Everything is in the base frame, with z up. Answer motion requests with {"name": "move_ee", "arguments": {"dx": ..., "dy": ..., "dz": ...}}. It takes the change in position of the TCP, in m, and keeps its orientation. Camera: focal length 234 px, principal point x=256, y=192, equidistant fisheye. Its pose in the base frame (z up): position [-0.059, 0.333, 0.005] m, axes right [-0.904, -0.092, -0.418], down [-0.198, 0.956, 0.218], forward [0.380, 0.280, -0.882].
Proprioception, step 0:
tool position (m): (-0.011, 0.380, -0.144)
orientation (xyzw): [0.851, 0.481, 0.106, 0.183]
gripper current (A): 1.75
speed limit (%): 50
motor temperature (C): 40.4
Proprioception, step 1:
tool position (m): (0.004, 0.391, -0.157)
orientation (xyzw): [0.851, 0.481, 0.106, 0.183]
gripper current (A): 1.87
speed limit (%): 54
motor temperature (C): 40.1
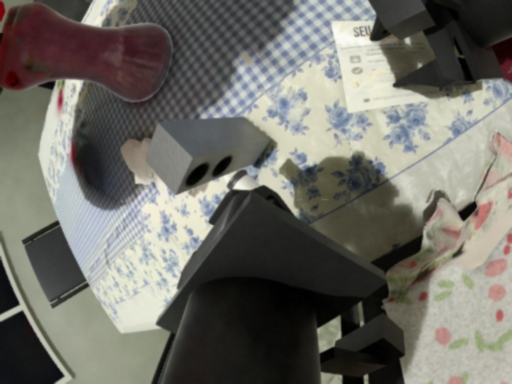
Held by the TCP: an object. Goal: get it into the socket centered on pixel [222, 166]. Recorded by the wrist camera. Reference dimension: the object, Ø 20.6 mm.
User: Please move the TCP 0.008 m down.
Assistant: {"name": "move_ee", "arguments": {"dx": 0.000, "dy": 0.000, "dz": -0.008}}
